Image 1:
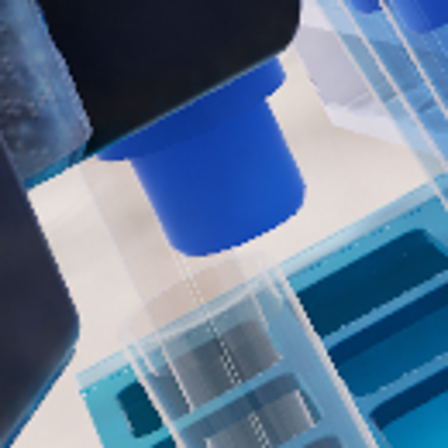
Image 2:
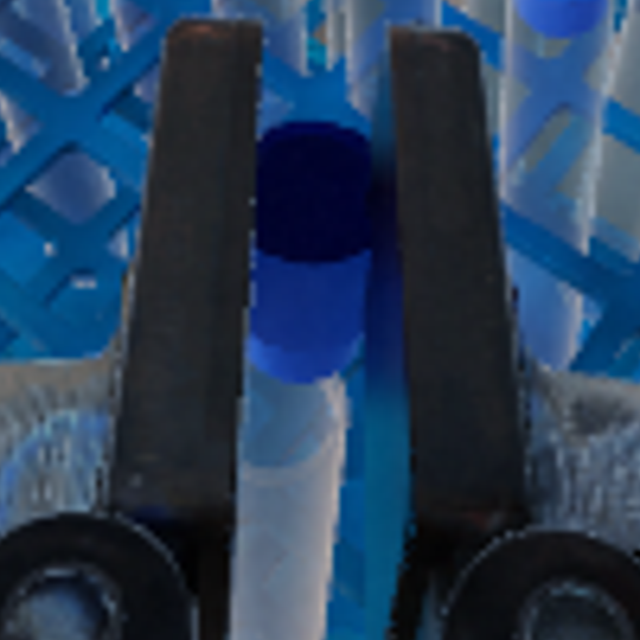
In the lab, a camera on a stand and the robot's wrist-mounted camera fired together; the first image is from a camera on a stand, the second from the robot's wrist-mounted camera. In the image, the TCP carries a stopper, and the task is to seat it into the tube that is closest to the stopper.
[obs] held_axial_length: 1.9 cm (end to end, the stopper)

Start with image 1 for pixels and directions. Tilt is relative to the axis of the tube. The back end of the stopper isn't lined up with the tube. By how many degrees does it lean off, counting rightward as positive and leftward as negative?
+3.7°
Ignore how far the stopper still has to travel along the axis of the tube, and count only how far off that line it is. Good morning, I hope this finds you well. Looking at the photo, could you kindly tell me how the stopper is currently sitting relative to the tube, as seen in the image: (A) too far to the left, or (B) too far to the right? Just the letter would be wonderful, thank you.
B
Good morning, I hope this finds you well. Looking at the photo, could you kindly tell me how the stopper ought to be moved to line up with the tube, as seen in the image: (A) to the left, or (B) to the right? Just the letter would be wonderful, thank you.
A
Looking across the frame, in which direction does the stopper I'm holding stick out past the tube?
To the right.
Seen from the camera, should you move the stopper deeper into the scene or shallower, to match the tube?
Shallower
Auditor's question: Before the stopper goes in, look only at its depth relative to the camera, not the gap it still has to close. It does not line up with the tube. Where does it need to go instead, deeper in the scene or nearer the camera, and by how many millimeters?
Nearer the camera, 1.5 mm
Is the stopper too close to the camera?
No.
